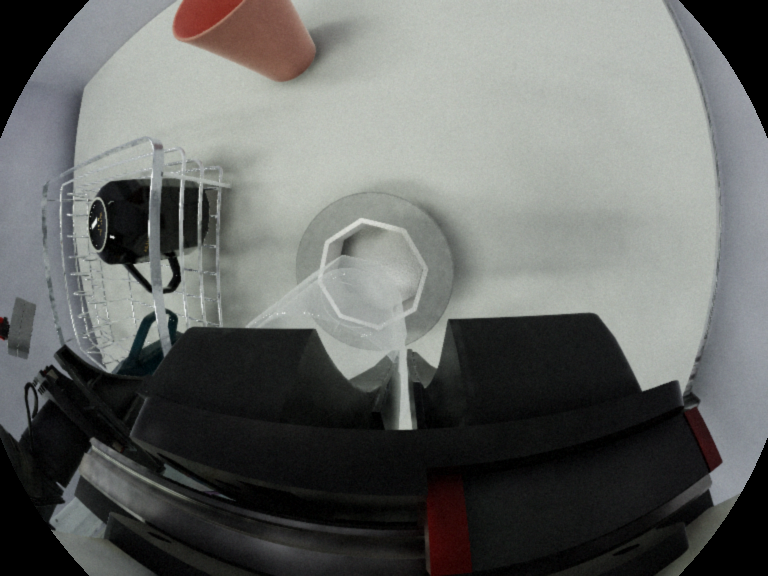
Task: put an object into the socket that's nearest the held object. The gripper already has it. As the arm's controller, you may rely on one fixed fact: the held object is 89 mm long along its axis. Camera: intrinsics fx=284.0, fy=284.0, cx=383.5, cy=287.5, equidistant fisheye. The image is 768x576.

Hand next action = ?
Swing the object's tail end 4 degrees left and 12 degrees up in the image, pivoting on its leading end. Shift the object 8.5 mm right and 13.7 mm up in the image. Then push it straight in.
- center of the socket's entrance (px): (370, 275)
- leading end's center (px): (353, 298)
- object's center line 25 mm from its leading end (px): (346, 317)
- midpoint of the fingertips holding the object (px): (402, 346)
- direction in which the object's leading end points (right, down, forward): [0.10, -0.44, 0.89]
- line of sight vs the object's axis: 31 degrees
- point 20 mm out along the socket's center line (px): (364, 281)
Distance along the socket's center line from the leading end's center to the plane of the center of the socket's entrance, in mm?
Unclear from this far: probably 1 to 23 mm. A closer look would settle it.
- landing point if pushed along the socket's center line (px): (359, 292)
